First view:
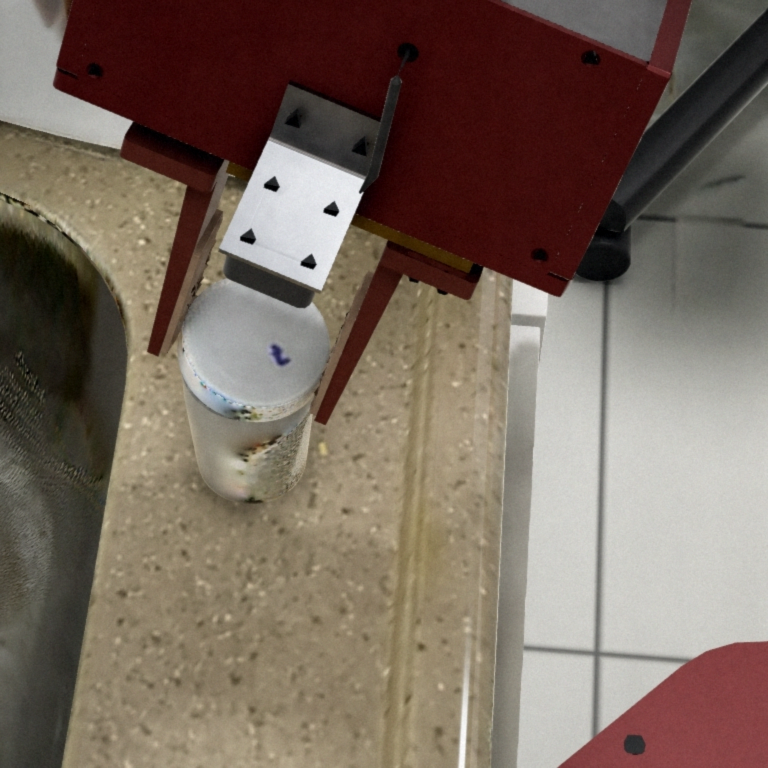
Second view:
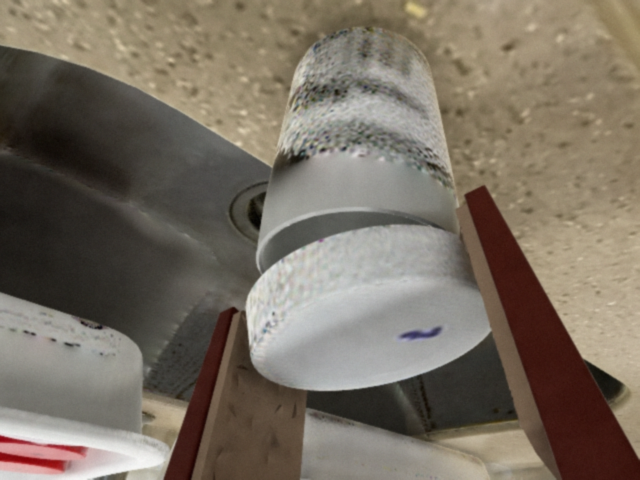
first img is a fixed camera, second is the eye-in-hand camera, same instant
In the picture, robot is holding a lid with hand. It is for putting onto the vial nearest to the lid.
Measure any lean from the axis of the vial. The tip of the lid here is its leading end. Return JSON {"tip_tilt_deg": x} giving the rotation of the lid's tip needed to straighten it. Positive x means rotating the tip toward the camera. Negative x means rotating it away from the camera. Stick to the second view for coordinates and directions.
{"tip_tilt_deg": 2}

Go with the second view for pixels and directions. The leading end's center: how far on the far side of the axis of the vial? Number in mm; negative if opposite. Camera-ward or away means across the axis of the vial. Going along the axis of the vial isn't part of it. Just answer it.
-0.2

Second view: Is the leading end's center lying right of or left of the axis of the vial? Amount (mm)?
Right, 1.1 mm

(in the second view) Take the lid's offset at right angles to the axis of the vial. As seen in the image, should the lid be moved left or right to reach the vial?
Left
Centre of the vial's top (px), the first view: [248, 363]
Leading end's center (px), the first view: [251, 355]
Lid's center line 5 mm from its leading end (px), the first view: [254, 347]
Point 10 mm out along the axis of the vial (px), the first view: [248, 343]
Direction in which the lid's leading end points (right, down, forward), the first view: [-0.20, 0.43, 0.88]
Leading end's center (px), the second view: [364, 296]
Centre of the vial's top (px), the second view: [358, 270]
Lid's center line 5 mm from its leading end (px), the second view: [370, 320]
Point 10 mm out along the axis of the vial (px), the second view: [357, 319]
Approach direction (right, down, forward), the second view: [0.06, -0.84, 0.54]
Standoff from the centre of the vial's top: 5.4 mm
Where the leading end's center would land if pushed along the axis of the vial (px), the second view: [364, 269]
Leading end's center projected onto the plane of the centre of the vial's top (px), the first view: [251, 365]
